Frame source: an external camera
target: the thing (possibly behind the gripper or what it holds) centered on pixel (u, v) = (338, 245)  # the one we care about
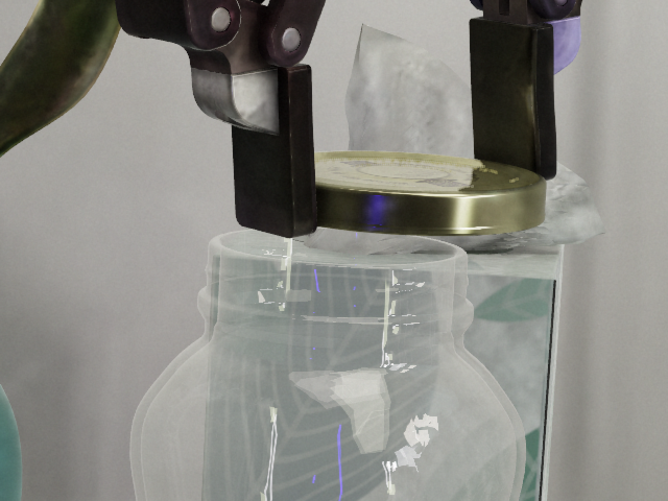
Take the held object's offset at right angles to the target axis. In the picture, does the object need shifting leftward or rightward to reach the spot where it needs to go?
It needs shifting leftward.
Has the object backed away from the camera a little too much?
Yes
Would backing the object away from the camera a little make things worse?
Yes
